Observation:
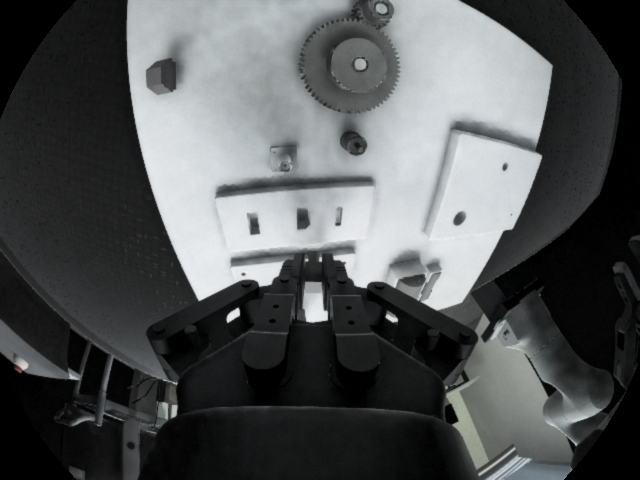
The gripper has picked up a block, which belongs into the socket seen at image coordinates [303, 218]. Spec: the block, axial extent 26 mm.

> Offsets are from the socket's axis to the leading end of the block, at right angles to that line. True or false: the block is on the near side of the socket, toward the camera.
False

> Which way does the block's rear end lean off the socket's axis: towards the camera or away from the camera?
away

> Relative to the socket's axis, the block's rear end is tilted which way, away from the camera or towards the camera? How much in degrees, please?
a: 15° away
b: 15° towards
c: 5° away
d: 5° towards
a

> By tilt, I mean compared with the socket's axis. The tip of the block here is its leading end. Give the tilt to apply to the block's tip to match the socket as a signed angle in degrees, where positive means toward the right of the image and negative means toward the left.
-14°
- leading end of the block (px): (313,256)
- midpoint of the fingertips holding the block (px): (313,270)
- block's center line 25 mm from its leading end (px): (313,286)
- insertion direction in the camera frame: [-0.19, -0.61, 0.77]
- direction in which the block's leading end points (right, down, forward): [0.01, -0.83, 0.57]
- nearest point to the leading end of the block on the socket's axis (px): (306,230)
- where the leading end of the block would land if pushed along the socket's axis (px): (310,244)
